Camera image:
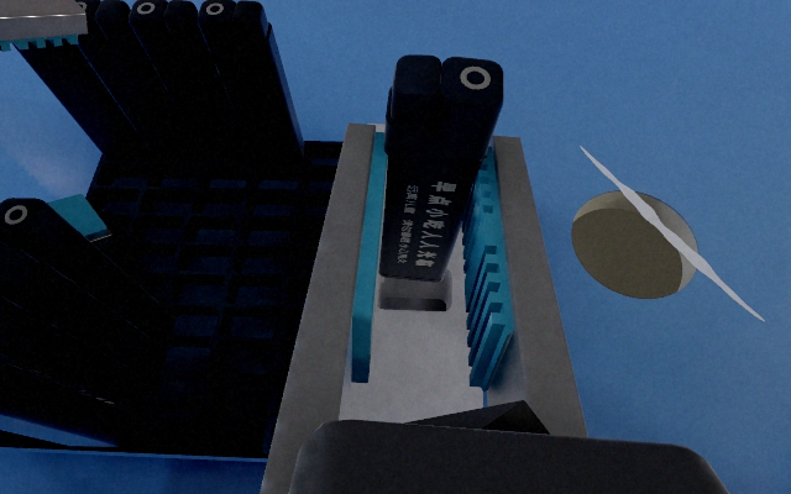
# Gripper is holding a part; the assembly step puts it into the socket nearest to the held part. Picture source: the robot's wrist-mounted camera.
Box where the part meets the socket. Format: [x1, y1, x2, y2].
[280, 150, 540, 410]
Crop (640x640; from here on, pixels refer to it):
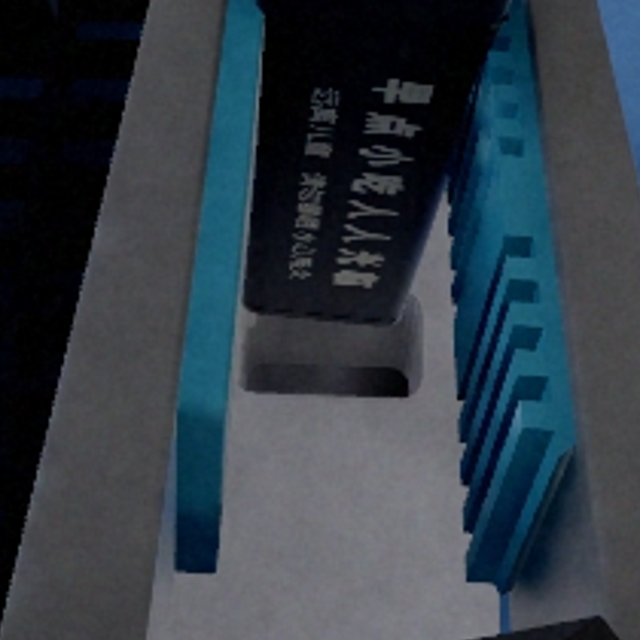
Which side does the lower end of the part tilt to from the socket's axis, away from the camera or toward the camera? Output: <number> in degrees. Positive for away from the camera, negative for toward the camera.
1
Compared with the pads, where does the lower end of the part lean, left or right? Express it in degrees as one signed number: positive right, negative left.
0
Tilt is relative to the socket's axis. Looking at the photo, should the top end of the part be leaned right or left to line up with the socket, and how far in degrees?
Left, 4°
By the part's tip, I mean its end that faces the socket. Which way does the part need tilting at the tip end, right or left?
Right
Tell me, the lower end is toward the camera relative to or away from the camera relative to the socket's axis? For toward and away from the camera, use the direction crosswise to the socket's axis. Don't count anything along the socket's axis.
away
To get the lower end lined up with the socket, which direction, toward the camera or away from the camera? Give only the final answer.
toward
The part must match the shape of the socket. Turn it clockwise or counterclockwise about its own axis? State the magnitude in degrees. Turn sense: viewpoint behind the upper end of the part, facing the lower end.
counterclockwise, 2°
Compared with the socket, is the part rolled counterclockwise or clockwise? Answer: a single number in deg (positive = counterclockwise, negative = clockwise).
-2
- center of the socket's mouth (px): [328, 340]
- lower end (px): [322, 283]
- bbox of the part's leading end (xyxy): [236, 235, 405, 332]
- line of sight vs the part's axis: 25°
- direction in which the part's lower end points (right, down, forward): [-0.05, 0.44, 0.89]
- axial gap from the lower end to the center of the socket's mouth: 11.6 mm
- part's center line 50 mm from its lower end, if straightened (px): [324, 38]
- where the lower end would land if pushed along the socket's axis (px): [321, 321]
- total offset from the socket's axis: 2.8 mm
